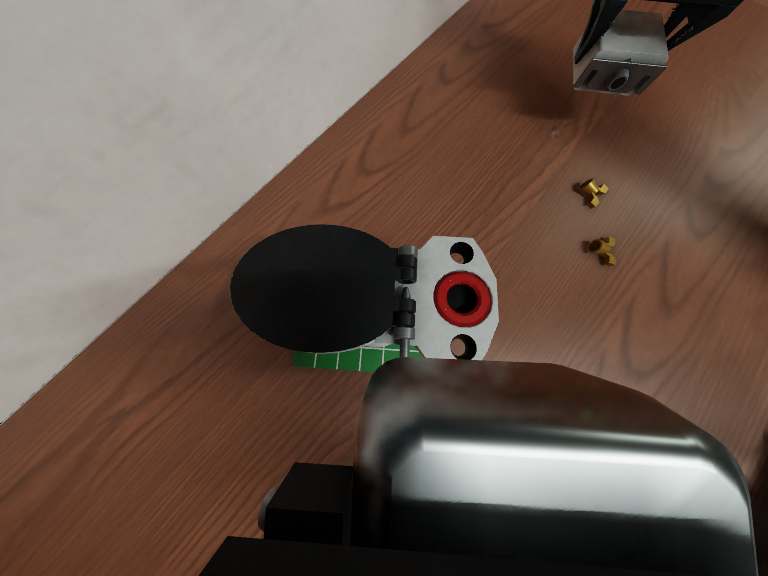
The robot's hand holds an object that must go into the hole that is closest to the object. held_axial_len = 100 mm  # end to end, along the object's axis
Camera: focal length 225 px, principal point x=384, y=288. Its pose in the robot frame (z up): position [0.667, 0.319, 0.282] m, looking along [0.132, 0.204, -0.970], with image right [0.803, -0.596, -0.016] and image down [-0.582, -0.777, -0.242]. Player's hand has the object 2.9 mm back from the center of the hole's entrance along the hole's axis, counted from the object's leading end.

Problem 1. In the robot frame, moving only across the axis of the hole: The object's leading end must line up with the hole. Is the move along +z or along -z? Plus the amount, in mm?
Unclear from this view: somewhere between 5.0 mm -z and 6.0 mm +z. A closer look or another angle would help.
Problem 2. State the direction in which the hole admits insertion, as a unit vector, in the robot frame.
[0.65, 0.76, 0.01]
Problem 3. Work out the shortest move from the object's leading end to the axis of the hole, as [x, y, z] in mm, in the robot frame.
[0.0, 0.0, 1.6]
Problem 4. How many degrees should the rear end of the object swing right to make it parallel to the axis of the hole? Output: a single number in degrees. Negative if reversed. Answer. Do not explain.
-1
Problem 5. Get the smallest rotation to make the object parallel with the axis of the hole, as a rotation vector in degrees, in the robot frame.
[0, 0, -1]
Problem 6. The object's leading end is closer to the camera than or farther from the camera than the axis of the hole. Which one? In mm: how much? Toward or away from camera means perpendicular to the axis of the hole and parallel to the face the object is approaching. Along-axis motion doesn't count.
Can't tell exactly from this view: probably between 5.0 mm closer and 6.0 mm farther. I'd look again from closer, or from another side.
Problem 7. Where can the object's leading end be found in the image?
x=406, y=286
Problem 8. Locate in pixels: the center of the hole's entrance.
x=406, y=281
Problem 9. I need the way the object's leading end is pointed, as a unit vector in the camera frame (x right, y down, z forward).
[0.05, -0.97, 0.24]
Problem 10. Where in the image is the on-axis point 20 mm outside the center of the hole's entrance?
x=405, y=312
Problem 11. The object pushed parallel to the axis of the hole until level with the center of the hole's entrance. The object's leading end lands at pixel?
x=406, y=282
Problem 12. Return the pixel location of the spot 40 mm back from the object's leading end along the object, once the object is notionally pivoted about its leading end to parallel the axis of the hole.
x=403, y=351
